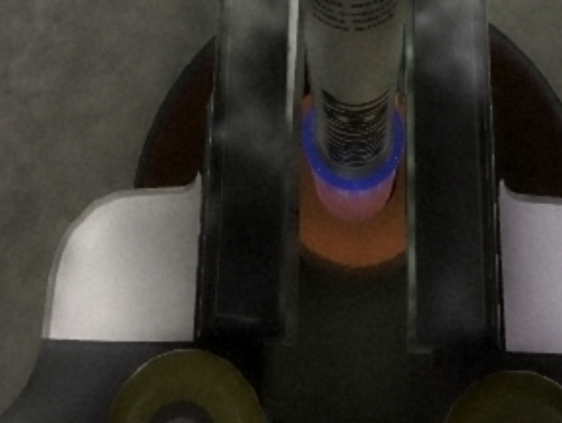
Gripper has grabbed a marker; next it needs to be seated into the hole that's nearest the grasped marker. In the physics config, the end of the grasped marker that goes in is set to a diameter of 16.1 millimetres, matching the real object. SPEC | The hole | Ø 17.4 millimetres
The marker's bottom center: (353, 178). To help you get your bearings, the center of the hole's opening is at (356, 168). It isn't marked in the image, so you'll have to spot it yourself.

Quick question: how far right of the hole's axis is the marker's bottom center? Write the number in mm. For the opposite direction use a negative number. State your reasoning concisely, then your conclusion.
Bottom at (353, 178), hole at (356, 168)
Gap along the axis ≈ 1.5 mm
Pushed straight in, it lands at (353, 179)
Its miss has a component of 2.9 px left
Scale that way ≈ 4.91 px/mm
Offset = 2.9 / 4.91 = 0.6 mm
Answer: -0.6

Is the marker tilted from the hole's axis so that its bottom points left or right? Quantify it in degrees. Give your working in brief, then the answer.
Bottom at (353, 178)
50 mm back along its center line: (353, 130)
If it were straight, that would be at (354, 130)
The difference has a component of 1.2 px left
At about 5.9 px/mm, that's 1.2 / 5.9 = 0.2 mm
Its back end leans asin(0.2 / 50) = 0° that way
Answer: 0 degrees

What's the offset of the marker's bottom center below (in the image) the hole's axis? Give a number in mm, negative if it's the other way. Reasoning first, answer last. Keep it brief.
Bottom at (353, 178), hole at (356, 168)
Gap along the axis ≈ 1.5 mm
Pushed straight in, it lands at (353, 179)
Its miss has a component of 10.9 px down in the image
Scale that way ≈ 5.48 px/mm
Offset = 10.9 / 5.48 = 2.0 mm
Answer: 2.0
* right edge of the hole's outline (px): (399, 168)
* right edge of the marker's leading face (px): (392, 178)
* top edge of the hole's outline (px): (355, 121)
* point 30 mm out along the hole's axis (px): (357, 141)
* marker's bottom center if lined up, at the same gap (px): (356, 167)
